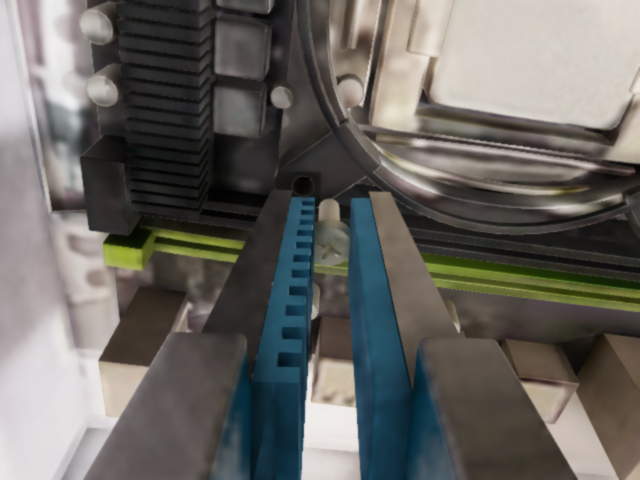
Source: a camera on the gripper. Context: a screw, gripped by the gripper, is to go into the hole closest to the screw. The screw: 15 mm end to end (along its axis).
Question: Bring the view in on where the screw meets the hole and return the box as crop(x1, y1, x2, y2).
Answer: crop(260, 160, 390, 290)
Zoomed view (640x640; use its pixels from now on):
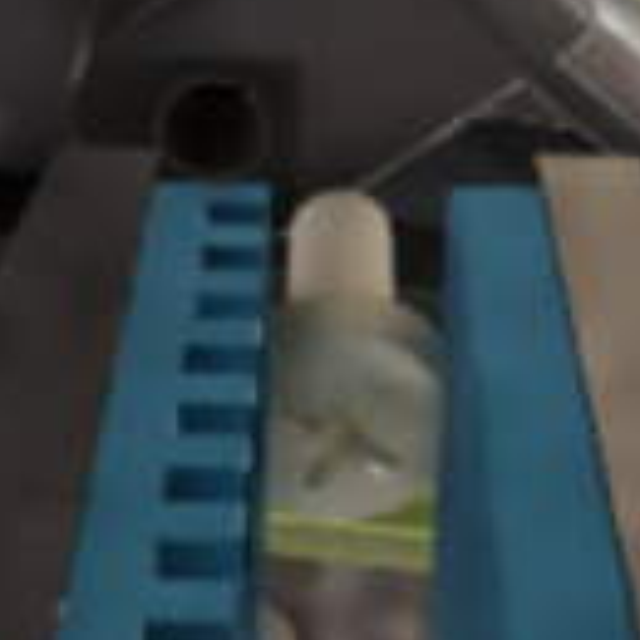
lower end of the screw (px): [340, 229]
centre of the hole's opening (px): [213, 128]
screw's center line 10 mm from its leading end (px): [341, 359]
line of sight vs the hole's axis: 26.9 deg
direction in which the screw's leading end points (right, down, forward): [0.01, -0.53, 0.85]
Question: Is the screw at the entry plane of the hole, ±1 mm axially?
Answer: no
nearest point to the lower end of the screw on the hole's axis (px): [206, 181]
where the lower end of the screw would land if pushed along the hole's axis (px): [342, 175]
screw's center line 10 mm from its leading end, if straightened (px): [335, 363]
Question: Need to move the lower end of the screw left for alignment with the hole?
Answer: yes
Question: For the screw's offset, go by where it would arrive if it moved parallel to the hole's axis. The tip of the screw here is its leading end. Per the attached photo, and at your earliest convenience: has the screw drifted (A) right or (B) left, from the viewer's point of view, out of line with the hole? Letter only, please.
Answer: A
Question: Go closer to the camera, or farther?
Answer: Closer.
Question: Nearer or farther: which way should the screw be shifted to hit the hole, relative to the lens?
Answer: Nearer
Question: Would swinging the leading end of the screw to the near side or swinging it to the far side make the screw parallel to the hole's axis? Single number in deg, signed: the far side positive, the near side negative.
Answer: -1.1
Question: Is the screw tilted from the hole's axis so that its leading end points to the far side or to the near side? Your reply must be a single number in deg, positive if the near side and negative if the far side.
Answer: -1.1
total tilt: 1.5 deg
